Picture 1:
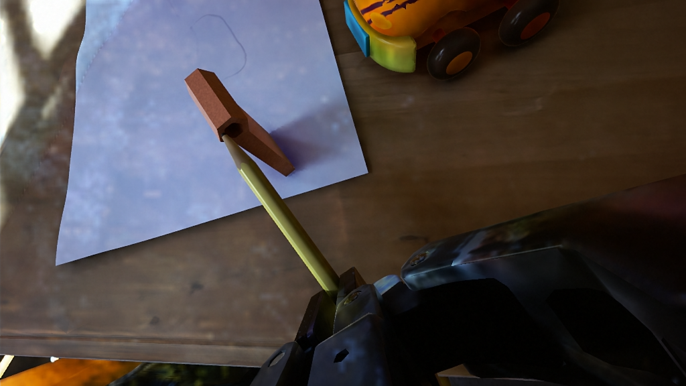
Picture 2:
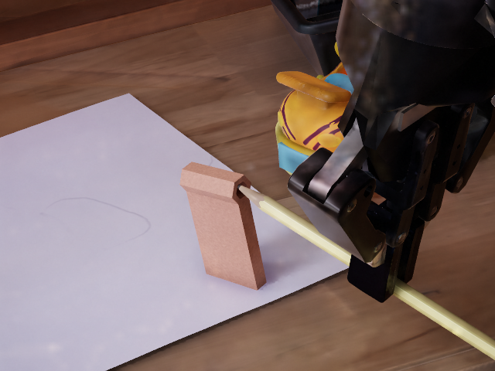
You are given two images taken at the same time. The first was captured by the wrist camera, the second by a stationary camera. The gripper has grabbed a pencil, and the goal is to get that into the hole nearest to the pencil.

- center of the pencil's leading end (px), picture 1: (222, 133)
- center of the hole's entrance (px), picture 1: (234, 130)
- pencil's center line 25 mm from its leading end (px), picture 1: (258, 183)
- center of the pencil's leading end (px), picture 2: (238, 186)
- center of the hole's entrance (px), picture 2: (241, 190)
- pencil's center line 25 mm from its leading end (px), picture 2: (278, 211)
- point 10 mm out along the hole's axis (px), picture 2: (257, 194)
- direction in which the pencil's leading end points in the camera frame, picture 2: [-0.76, -0.48, 0.44]
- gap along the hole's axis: 1.5 mm
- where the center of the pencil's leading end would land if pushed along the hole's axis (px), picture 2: (235, 185)
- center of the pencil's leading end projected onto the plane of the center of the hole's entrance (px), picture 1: (220, 130)
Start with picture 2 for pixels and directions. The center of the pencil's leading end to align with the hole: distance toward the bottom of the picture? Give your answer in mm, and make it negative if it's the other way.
1.5
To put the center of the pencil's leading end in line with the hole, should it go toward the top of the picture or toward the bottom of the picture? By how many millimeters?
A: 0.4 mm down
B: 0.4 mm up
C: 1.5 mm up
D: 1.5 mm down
D
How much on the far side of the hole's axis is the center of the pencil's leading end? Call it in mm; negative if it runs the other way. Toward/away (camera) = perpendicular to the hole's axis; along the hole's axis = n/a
-5.5
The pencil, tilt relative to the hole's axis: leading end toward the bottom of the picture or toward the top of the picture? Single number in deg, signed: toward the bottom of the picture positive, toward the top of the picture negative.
-16
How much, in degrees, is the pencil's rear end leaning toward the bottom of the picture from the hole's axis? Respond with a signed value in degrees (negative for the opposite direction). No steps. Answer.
16
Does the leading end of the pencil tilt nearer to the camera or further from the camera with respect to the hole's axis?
nearer
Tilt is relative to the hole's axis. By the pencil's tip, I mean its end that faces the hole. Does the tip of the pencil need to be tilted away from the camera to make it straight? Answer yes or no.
yes
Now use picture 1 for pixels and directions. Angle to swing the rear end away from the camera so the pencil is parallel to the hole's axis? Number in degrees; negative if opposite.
-19
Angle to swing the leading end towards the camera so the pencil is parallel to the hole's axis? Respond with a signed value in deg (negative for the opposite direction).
-19
